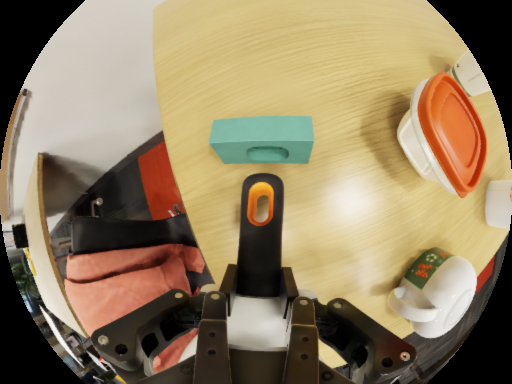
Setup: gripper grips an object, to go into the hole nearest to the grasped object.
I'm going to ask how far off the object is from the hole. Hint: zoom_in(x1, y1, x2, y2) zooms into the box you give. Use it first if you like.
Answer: zoom_in(140, 100, 390, 350)
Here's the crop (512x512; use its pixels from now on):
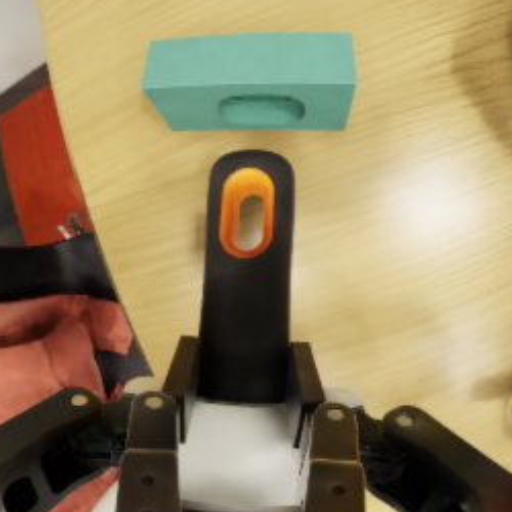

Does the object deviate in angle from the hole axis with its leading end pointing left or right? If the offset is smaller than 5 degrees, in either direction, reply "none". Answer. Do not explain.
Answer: none

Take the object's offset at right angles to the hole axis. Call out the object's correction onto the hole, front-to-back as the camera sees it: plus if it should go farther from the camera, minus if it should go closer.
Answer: -11.0 mm

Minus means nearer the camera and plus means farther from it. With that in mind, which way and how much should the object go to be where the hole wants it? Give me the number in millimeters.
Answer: -11.0 mm

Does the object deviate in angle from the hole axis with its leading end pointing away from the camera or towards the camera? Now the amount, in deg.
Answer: 1 degree away

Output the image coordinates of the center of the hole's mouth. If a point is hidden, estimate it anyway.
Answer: [260, 110]

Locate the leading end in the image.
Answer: [253, 154]

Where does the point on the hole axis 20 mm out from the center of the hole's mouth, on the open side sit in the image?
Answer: [258, 153]

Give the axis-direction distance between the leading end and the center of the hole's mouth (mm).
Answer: 16.2

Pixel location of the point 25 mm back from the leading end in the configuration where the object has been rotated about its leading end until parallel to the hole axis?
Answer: [250, 210]

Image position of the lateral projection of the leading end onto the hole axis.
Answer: [259, 145]

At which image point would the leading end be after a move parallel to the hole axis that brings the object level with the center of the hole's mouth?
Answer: [255, 121]
